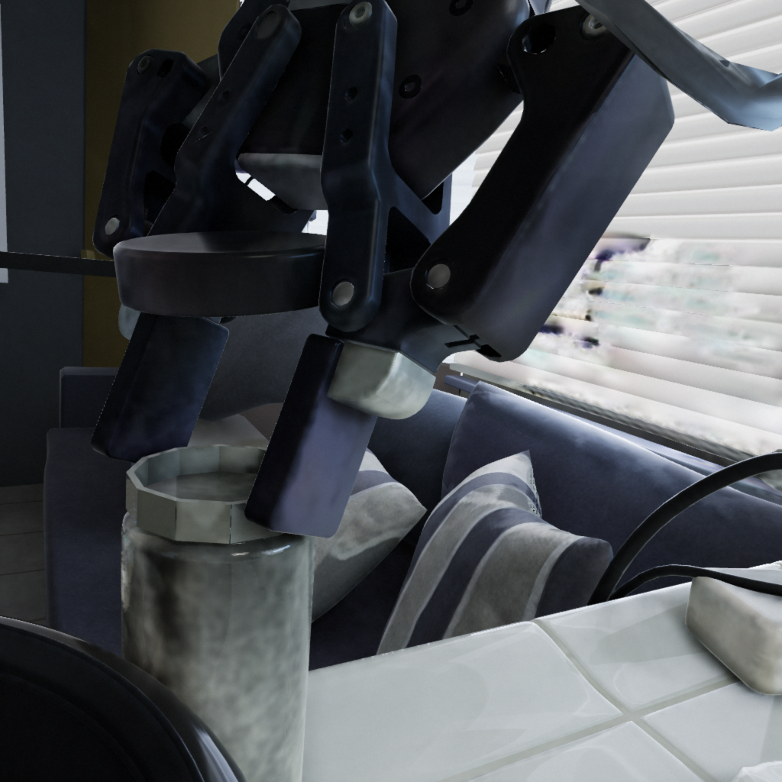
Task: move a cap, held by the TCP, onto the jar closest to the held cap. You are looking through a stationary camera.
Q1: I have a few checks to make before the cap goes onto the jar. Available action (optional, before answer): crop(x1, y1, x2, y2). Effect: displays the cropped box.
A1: crop(0, 220, 480, 700)
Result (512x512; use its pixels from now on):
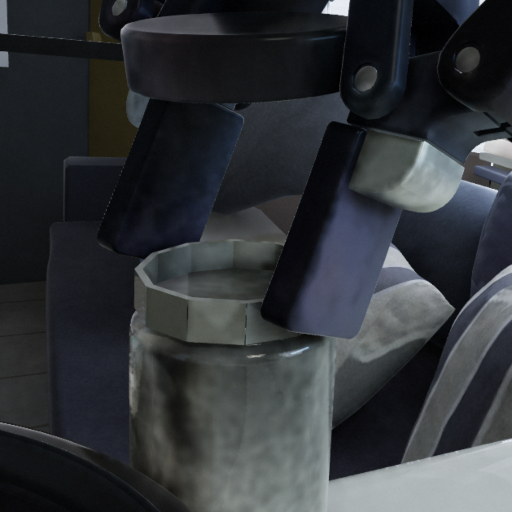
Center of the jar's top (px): [238, 267]
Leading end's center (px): [251, 79]
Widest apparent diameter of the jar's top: 198 px
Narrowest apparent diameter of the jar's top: 63 px
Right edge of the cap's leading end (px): [365, 75]
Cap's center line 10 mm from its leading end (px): [247, 27]
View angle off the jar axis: 71°
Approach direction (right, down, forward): [-0.09, 0.98, 0.20]
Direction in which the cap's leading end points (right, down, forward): [0.00, 0.95, 0.32]
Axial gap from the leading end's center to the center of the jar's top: 37 mm
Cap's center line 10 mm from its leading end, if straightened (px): [253, 27]
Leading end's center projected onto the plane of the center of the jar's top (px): [244, 262]

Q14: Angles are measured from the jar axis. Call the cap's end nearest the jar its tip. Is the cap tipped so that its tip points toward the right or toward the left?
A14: Its tip points toward the right.

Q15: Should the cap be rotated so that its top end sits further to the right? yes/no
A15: yes

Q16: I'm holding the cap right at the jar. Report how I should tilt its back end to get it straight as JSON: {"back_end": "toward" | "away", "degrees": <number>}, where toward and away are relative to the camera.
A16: {"back_end": "away", "degrees": 6}

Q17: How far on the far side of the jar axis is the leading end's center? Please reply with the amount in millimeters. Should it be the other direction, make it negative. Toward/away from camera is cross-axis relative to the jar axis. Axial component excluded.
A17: 3

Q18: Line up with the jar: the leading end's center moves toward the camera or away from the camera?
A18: Toward

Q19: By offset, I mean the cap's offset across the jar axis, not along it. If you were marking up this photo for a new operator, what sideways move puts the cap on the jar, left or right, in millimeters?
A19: Left, 1 mm

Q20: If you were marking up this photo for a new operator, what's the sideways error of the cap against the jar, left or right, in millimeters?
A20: Right, 1 mm
